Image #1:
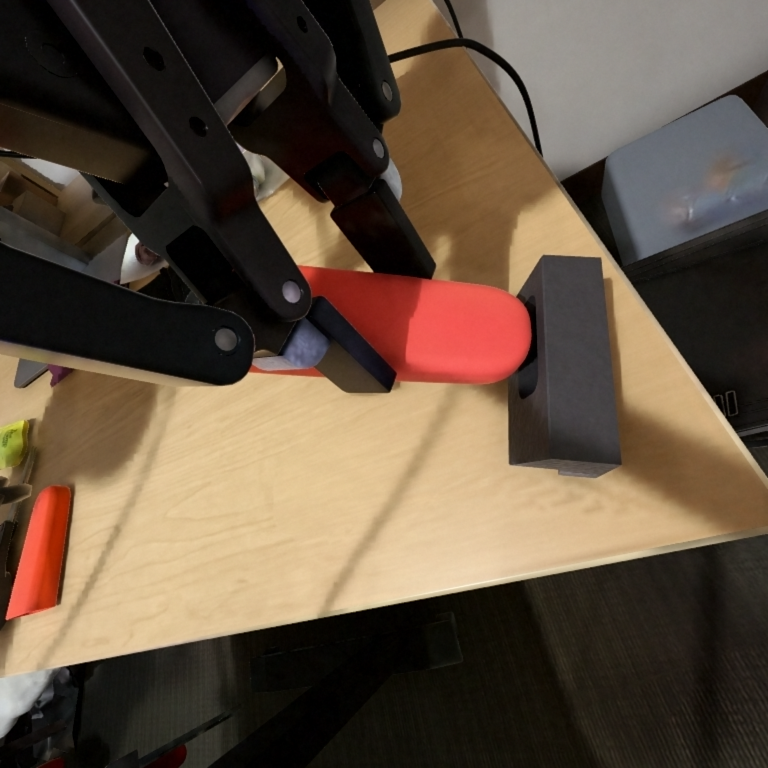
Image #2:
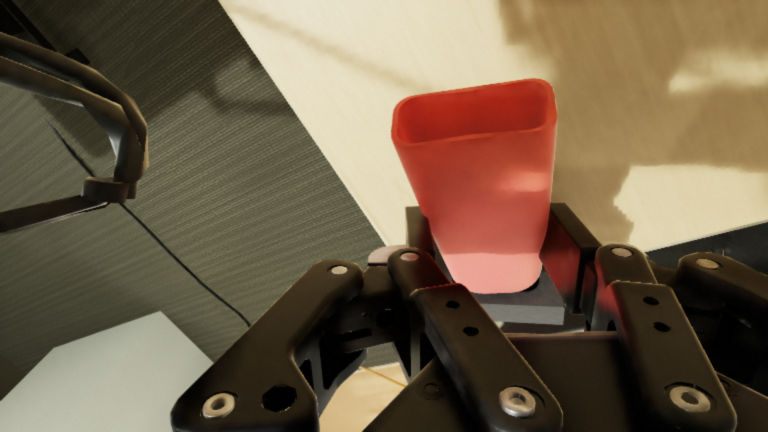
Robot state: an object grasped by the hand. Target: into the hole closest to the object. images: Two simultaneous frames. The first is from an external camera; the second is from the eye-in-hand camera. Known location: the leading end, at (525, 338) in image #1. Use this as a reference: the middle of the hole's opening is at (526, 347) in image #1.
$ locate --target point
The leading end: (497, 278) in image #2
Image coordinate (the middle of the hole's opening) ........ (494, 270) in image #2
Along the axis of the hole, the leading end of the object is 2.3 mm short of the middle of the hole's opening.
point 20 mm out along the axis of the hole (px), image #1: (473, 344)
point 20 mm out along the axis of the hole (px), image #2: (490, 249)
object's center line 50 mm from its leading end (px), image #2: (487, 220)
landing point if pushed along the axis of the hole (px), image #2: (497, 280)
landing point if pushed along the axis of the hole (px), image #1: (531, 338)
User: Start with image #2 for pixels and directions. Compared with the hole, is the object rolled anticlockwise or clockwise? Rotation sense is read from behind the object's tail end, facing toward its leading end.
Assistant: anticlockwise
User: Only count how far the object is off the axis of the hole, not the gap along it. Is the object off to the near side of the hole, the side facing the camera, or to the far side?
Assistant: near
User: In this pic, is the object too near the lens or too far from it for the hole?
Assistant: Too near
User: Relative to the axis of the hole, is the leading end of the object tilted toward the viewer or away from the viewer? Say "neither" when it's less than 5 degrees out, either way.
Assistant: neither
